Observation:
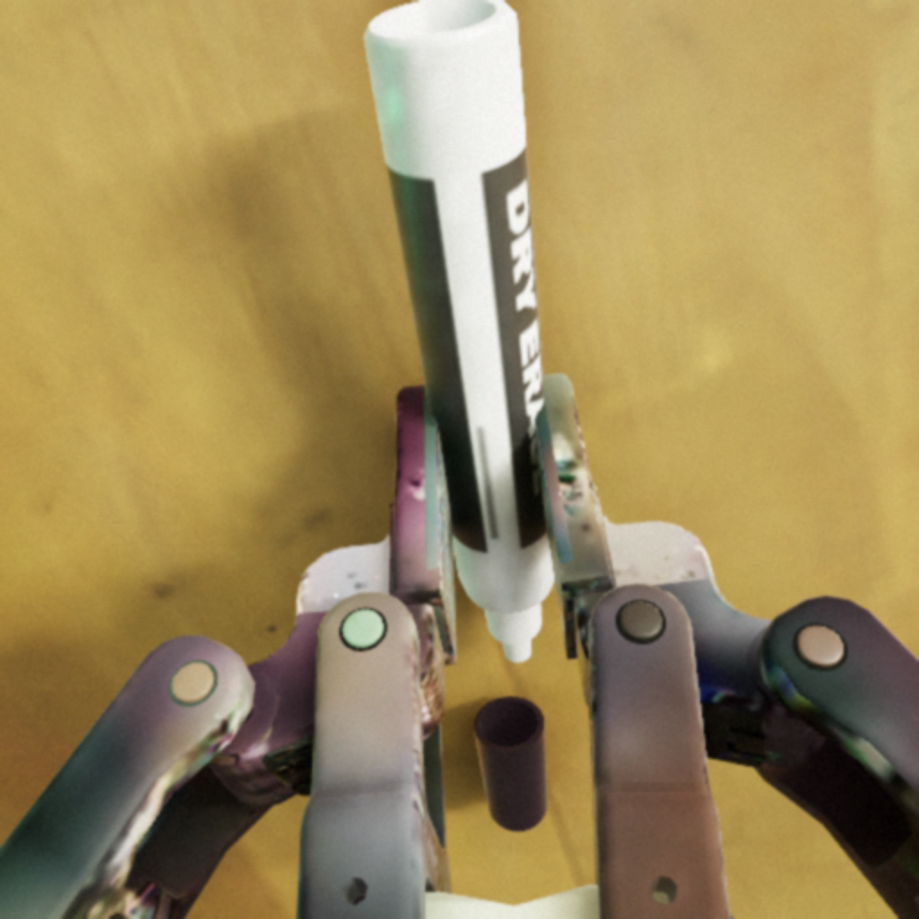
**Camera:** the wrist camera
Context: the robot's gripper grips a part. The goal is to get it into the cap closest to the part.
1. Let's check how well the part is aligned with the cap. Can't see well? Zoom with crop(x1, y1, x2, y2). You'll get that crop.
crop(350, 490, 700, 840)
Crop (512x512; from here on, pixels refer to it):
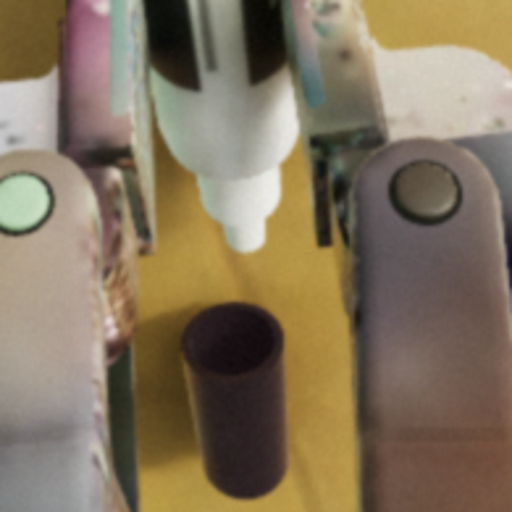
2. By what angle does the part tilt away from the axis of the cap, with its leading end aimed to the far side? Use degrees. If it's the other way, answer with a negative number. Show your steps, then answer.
If it were straight, the part would be seen about 46° from end-on
It's seen about 38° from end-on
Its rear end leans 46 - 38 = 8° to the near side, so its leading end points to the far side
Answer: 8
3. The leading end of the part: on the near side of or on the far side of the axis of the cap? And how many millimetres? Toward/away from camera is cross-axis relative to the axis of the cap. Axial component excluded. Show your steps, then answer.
Leading end at (245, 236), cap at (232, 341)
Gap along the axis ≈ 21.3 mm
Pushed straight in, it lands at (257, 351)
Its miss has a component of 12.2 px to the near side
Scale that way ≈ 5.64 px/mm
Offset = 12.2 / 5.64 = 2.2 mm
Answer: near side, 2.2 mm
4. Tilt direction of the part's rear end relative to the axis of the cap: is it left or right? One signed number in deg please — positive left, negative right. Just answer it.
1
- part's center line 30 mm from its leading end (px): (225, 72)
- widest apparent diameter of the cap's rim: 85 px
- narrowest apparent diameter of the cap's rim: 65 px
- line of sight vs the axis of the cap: 42°
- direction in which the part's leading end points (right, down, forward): [0.12, 0.76, 0.64]
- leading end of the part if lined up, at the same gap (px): (219, 227)
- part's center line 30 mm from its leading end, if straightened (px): (227, 48)
